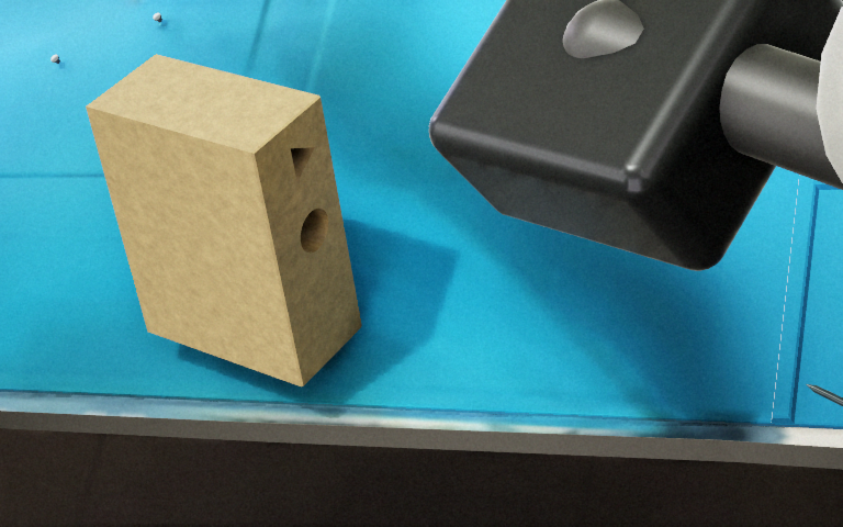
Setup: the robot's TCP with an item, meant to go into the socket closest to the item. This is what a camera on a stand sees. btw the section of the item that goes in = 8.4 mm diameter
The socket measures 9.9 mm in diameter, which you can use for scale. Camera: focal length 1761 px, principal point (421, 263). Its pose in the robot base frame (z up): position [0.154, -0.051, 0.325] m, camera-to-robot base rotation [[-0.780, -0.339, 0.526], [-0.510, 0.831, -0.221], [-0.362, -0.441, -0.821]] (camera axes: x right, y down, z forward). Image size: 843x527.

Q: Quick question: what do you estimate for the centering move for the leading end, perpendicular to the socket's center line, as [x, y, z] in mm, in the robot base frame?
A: [0.2, -1.6, -1.7]
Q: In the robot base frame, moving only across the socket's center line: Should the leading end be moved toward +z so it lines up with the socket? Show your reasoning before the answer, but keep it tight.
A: Move toward the bottom of the picture ≈ -1.0 mm, along [-0.10, 0.94, -0.32]
Move further from the camera ≈ 2.1 mm, along [0.03, -0.31, -0.95]
z: -1.0 × -0.32 + 2.1 × -0.95 = -1.7 mm
Answer: no
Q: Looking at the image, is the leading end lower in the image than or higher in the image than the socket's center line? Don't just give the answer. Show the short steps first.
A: Leading end at (805, 384), socket at (314, 230)
Gap along the axis ≈ 113.3 mm
Pushed straight in, it lands at (308, 233)
Its miss has a component of 4.4 px toward the bottom of the picture
Scale that way ≈ 4.67 px/mm
Offset = 4.4 / 4.67 = 0.9 mm
Answer: lower
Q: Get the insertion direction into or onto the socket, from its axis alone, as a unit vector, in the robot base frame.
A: [0.99, 0.10, 0.00]
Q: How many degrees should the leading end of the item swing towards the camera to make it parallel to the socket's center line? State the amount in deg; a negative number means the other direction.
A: -6
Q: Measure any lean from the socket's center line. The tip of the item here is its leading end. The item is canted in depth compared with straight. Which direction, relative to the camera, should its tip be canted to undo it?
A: Away from the camera
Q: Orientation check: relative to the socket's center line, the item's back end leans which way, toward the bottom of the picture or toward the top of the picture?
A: down
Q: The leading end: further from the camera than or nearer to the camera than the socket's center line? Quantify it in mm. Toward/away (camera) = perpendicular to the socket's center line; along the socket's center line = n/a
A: 2.1 mm nearer
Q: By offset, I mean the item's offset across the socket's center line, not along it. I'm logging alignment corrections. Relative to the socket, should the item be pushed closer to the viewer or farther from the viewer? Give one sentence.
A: It should be pushed farther from the viewer.
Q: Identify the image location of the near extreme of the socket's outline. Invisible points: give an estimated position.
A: (302, 226)
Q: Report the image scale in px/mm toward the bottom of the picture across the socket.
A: 4.7
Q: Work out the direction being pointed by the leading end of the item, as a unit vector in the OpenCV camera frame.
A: [-0.82, -0.41, 0.40]
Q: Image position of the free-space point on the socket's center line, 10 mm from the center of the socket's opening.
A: (352, 242)
